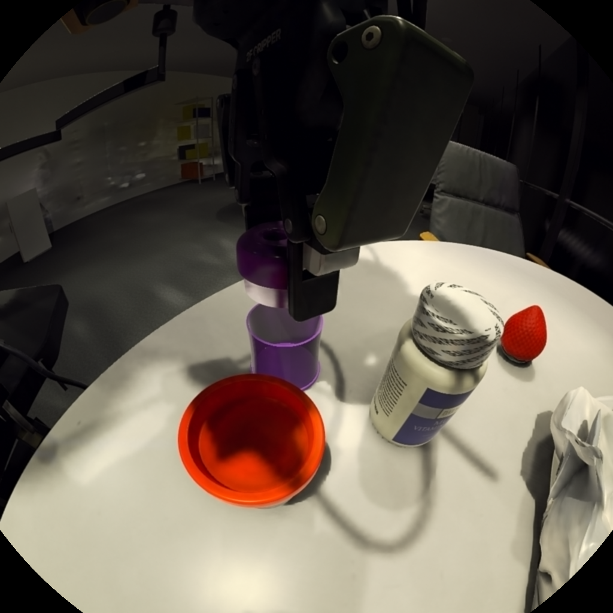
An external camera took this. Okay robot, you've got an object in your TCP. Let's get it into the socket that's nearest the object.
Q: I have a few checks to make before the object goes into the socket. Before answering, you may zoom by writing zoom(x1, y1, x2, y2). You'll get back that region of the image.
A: zoom(190, 230, 350, 390)
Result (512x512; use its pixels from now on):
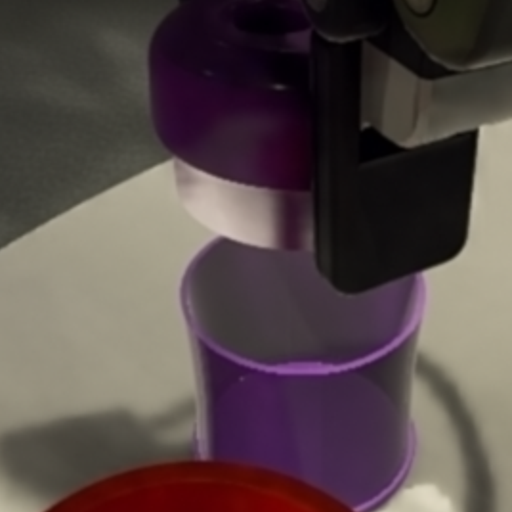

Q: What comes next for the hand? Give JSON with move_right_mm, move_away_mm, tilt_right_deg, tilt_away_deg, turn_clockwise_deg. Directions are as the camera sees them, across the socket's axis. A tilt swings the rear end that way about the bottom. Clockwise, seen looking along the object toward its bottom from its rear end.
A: {"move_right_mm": 0.3, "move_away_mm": 0.4, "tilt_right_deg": -1, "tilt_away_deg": -1, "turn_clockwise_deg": 0}

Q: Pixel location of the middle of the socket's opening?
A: (303, 285)

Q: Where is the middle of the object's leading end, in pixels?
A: (300, 175)

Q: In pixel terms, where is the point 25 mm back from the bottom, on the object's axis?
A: (305, 28)

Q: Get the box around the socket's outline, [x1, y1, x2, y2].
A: [186, 217, 418, 369]

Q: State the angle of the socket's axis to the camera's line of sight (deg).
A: 50.1°

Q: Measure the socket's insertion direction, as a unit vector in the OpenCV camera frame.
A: [-0.05, 0.80, 0.60]

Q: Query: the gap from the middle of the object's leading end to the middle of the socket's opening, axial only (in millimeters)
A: 23.1 mm

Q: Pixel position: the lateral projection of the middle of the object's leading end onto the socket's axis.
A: (302, 174)
